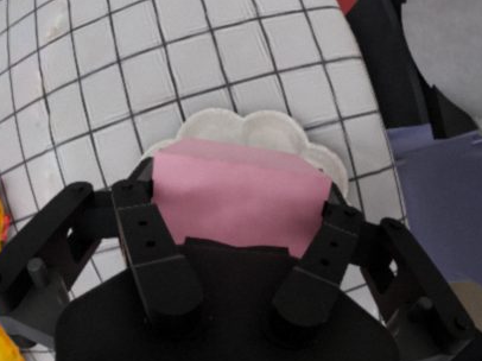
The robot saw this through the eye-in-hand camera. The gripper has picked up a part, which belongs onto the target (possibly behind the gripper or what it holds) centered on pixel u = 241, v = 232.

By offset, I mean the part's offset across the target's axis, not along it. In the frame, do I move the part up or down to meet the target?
down
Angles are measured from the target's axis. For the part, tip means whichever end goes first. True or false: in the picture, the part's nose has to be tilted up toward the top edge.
False
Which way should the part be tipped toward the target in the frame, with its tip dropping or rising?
dropping
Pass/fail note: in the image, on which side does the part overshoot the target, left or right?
Left
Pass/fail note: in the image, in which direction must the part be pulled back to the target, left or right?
Right
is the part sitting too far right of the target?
no
